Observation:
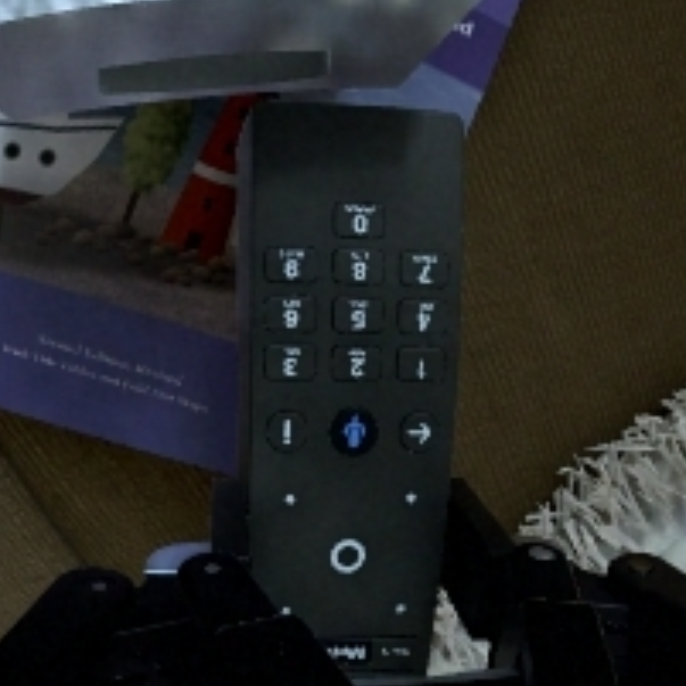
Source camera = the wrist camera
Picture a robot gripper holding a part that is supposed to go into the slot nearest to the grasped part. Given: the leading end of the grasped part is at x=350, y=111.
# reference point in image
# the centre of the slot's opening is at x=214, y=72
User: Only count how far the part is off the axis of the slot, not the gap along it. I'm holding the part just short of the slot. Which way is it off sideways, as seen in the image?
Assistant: Right.
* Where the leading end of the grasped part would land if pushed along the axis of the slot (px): x=346, y=72
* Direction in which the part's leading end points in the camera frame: [0.00, -0.97, -0.24]
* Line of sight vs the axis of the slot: 73 degrees
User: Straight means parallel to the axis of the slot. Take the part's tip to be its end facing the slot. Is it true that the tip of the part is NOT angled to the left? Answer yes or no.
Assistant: yes
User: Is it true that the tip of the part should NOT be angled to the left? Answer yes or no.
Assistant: no
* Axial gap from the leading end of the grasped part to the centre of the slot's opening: 9 mm
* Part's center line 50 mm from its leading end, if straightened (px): x=370, y=343
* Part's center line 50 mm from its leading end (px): x=349, y=343
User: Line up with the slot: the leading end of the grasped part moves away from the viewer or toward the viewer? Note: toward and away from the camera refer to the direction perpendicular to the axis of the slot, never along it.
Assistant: Toward
